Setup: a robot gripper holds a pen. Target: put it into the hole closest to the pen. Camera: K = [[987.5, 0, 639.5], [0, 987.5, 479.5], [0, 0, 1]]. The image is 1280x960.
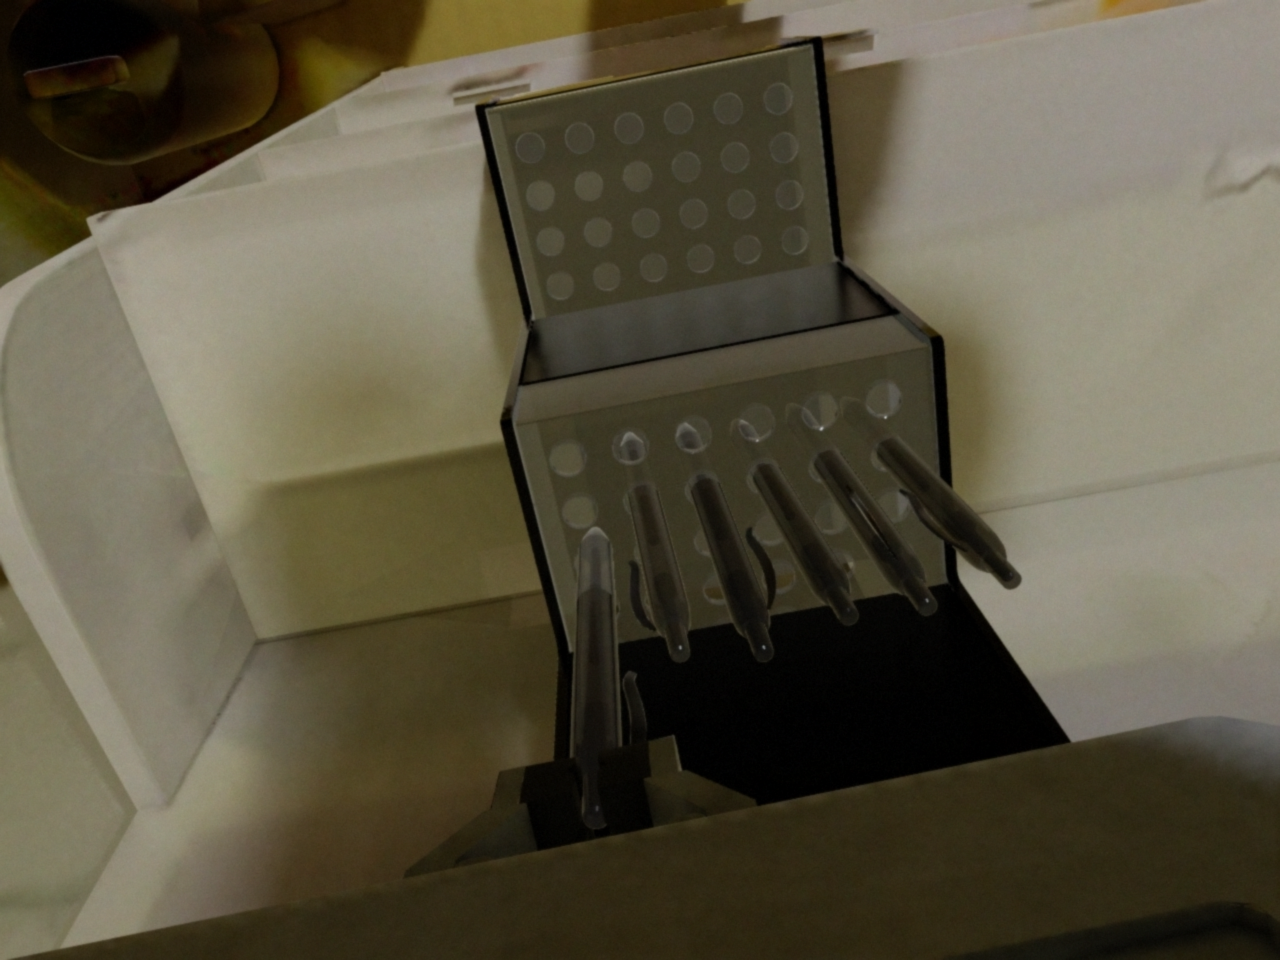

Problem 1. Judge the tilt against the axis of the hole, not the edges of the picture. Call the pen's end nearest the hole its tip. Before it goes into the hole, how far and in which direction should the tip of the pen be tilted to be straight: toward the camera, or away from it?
6.9° toward the camera
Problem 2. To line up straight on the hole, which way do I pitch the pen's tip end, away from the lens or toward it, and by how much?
Toward the lens, 6.9°
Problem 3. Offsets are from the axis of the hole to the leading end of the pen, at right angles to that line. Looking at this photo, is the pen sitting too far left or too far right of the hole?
It's sitting too far right.
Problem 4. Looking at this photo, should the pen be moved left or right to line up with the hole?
It should be moved left.
